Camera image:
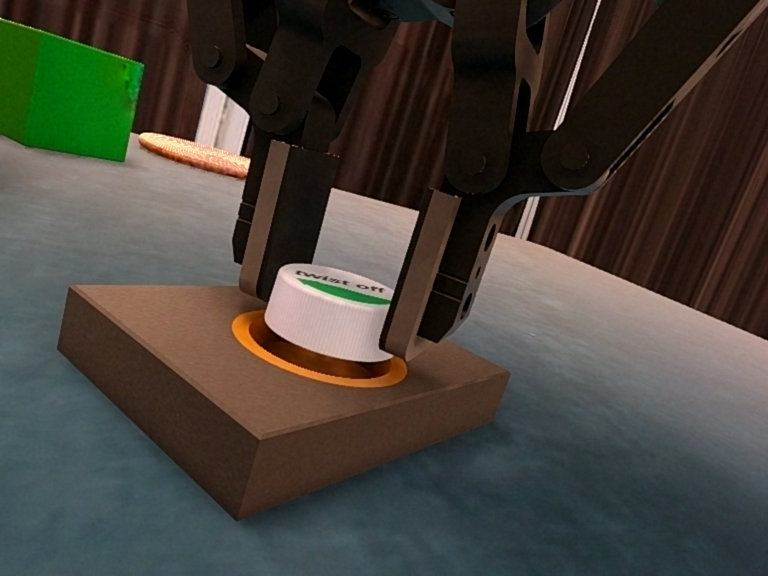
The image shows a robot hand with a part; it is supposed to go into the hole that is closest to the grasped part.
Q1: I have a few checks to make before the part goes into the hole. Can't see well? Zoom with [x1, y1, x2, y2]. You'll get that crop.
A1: [130, 210, 450, 530]
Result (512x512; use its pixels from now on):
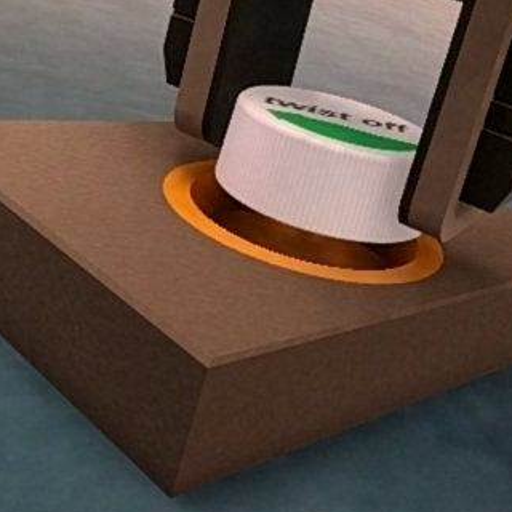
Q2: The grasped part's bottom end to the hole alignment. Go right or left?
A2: Left
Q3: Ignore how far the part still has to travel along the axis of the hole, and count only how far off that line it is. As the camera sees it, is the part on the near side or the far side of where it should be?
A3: the far side
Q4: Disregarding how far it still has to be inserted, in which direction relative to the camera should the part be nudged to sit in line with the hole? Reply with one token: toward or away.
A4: toward
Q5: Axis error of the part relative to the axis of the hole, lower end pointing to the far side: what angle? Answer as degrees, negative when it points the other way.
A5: 0
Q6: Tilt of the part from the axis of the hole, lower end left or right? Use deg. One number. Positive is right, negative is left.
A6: 1
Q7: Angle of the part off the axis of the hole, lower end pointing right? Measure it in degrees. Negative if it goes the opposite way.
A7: 1
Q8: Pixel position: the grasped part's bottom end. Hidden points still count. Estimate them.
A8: (322, 195)
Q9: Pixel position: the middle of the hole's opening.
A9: (306, 215)
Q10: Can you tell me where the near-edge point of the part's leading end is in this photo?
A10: (311, 232)
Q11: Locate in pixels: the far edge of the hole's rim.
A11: (317, 181)
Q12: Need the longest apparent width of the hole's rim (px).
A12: 237 px
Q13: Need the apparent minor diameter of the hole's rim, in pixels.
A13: 79 px
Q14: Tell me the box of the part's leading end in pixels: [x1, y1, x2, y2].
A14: [215, 155, 425, 243]
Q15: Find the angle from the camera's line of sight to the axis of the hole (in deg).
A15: 71°
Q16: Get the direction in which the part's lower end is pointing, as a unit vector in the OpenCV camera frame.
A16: [-0.28, 0.93, 0.22]
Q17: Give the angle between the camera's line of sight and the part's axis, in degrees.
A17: 72°
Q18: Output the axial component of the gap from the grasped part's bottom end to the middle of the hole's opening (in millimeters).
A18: 3.2 mm
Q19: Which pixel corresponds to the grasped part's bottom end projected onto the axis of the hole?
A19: (312, 196)
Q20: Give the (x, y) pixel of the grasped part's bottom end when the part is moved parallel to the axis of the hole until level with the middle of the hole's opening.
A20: (316, 214)
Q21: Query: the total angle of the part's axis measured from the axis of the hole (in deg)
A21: 1°
